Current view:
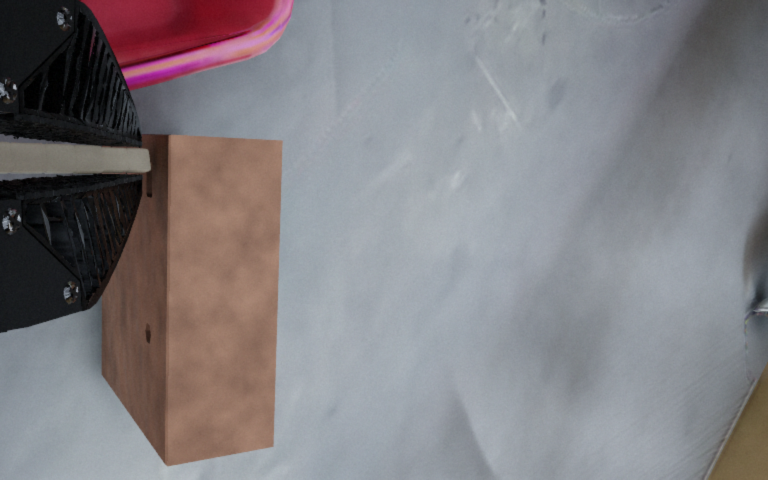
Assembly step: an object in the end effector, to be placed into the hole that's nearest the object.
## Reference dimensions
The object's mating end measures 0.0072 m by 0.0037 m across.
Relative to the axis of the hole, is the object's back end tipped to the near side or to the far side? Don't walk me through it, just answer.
Near side
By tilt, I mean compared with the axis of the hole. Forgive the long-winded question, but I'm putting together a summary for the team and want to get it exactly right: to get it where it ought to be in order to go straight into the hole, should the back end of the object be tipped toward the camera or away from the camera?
Away
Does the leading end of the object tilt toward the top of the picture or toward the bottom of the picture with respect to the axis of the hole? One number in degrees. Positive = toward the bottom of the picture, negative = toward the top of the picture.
-1
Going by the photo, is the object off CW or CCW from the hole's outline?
It's off 14° CCW.
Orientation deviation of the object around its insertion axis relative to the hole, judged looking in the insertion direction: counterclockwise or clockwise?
counterclockwise
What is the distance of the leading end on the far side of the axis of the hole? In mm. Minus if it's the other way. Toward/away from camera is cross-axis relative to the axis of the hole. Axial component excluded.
-3
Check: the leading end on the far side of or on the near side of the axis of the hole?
Near side
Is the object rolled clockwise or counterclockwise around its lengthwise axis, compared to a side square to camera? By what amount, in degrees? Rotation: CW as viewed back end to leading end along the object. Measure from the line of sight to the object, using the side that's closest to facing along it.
Counterclockwise, 12°
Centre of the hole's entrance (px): (149, 179)
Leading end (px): (147, 160)
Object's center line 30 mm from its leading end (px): (40, 158)
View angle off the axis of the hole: 76°
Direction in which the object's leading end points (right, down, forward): [0.65, -0.06, 0.76]
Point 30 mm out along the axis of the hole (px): (33, 177)
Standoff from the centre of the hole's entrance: 1 mm
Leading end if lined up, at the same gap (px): (144, 179)
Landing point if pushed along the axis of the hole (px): (151, 161)
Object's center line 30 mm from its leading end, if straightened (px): (29, 157)
